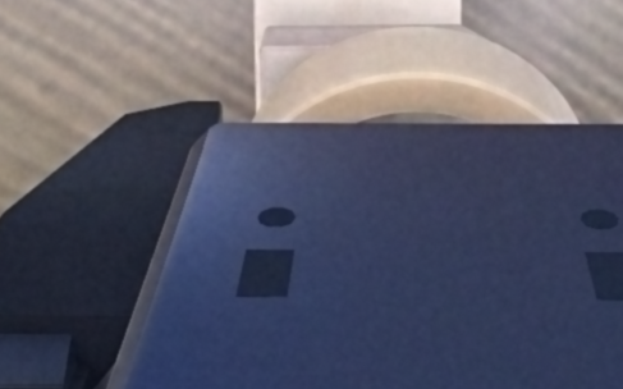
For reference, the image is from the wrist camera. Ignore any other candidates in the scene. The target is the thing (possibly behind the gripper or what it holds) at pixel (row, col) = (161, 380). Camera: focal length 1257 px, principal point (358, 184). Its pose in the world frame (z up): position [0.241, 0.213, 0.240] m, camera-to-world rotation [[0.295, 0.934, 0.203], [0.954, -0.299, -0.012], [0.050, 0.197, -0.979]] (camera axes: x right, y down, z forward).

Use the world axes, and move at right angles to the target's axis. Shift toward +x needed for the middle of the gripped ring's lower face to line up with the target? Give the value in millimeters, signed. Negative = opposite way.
-3.6
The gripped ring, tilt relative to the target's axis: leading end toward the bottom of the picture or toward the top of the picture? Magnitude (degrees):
13.6° up
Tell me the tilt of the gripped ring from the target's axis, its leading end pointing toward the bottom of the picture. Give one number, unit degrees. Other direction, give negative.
-13.6
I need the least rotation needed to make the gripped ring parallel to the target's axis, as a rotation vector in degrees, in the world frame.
[-9, -12, 0]
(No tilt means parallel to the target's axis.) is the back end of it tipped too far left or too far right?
left
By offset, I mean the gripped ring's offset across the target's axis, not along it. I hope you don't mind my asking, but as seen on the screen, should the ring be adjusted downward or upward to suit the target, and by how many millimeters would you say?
Upward, 2.8 mm
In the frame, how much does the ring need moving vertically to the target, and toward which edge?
2.8 mm, toward the top edge
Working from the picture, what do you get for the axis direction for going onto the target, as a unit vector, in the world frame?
[0.00, 0.00, -1.00]
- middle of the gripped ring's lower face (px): (413, 195)
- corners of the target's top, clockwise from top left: (257, 43), (500, 40), (497, 274), (262, 279)
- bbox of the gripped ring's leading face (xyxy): [235, 26, 592, 345]
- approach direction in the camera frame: [-0.05, -0.20, 0.98]
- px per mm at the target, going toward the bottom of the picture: 8.1
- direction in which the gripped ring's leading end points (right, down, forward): [0.03, -0.42, 0.91]
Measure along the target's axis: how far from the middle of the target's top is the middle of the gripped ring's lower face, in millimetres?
Unclear when looking along the axis: roughly 0 to 14 mm. A look from the side would settle it.
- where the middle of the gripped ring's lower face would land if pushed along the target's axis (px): (407, 183)
